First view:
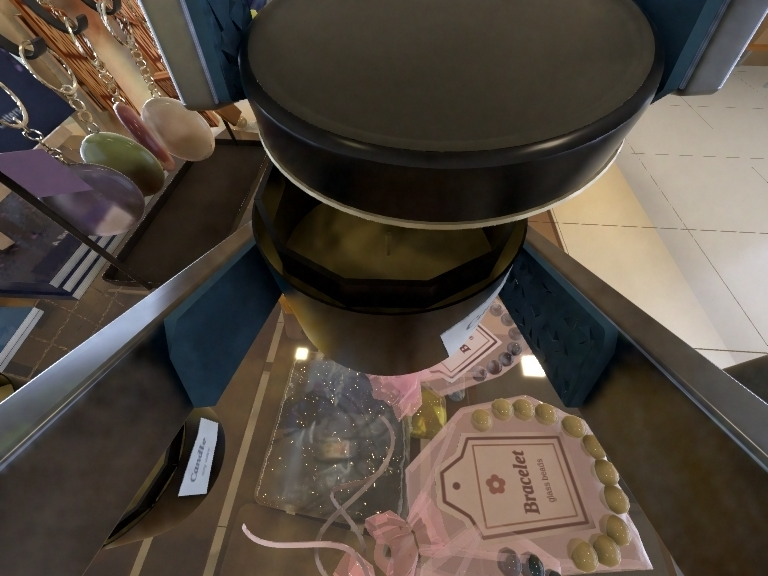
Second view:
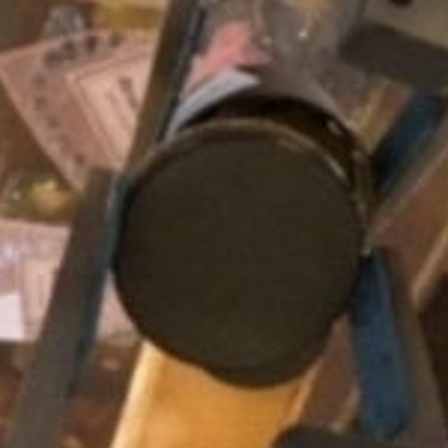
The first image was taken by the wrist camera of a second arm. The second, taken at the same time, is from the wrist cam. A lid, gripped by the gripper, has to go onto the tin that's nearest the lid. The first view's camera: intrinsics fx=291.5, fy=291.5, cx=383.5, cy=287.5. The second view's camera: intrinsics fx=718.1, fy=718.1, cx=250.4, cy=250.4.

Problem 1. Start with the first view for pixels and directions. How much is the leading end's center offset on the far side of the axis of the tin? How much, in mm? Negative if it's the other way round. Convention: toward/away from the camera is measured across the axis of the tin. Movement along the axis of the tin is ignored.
7.0
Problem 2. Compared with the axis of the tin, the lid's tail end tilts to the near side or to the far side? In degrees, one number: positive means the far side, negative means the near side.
-7
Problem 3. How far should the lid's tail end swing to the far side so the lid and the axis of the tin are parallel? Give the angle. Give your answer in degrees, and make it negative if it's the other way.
7
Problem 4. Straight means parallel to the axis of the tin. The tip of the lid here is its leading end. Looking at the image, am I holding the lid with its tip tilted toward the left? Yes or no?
No
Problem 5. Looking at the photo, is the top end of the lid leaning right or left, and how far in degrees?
Left, 2°
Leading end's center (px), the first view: [433, 88]
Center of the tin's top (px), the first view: [389, 179]
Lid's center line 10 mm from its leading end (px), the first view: [440, 23]
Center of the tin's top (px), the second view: [268, 210]
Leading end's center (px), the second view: [236, 246]
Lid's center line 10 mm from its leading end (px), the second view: [241, 260]
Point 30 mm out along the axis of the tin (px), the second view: [279, 259]
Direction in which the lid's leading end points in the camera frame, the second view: [-0.15, -0.36, 0.92]
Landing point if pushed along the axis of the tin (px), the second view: [233, 221]
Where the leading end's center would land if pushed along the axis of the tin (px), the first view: [423, 162]
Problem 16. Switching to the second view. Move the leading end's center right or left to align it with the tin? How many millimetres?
Right, 10.2 mm
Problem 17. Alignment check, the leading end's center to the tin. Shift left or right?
Right
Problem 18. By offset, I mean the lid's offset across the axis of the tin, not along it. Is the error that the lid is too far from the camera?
Yes
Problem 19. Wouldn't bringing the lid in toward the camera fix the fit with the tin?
Yes
